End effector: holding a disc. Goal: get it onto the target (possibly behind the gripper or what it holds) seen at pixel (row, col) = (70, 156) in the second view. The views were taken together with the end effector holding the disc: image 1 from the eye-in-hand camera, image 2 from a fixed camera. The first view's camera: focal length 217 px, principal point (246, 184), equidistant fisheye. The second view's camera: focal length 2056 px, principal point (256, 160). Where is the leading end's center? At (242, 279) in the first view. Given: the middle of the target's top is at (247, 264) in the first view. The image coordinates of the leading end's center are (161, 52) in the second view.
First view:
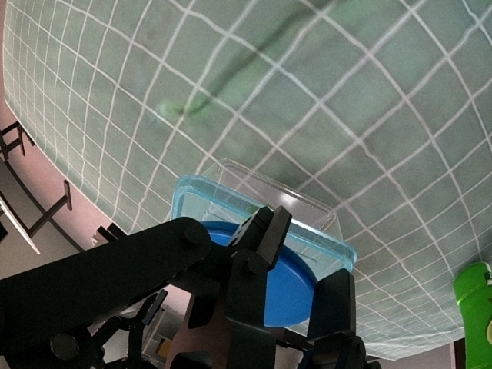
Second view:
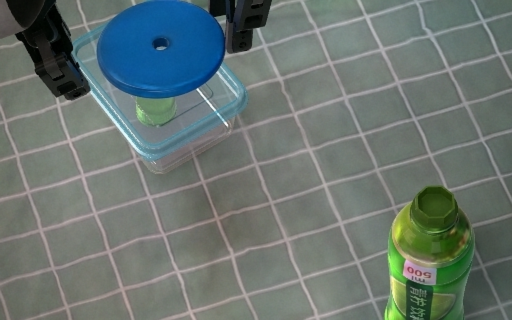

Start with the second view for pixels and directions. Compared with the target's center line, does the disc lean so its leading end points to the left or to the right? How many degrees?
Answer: 1 degree right

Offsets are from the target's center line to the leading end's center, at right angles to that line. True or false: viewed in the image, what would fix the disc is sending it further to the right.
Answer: False

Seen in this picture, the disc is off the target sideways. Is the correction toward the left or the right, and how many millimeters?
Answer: Toward the left, 6.4 mm

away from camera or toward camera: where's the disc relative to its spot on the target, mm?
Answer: away from camera, 5.0 mm

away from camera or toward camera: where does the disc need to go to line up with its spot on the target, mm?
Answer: toward camera, 5.0 mm

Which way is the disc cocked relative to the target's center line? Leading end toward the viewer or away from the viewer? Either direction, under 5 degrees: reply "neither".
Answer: toward

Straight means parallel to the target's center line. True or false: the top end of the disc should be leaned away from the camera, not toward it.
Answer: False
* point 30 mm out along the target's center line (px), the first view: (235, 297)
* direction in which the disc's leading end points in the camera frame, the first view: [0.37, -0.49, 0.79]
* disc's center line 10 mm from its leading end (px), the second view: (160, 44)
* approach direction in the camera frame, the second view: [0.02, 0.55, 0.84]
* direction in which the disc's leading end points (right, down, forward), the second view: [0.06, 0.64, 0.76]
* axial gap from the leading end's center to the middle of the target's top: 18.2 mm
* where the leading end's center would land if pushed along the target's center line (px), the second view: (163, 65)
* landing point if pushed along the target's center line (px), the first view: (249, 258)

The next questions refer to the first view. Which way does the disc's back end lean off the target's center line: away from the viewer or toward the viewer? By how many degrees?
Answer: 4 degrees toward

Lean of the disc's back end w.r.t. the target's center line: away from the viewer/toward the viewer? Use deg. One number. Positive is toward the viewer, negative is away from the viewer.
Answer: 4
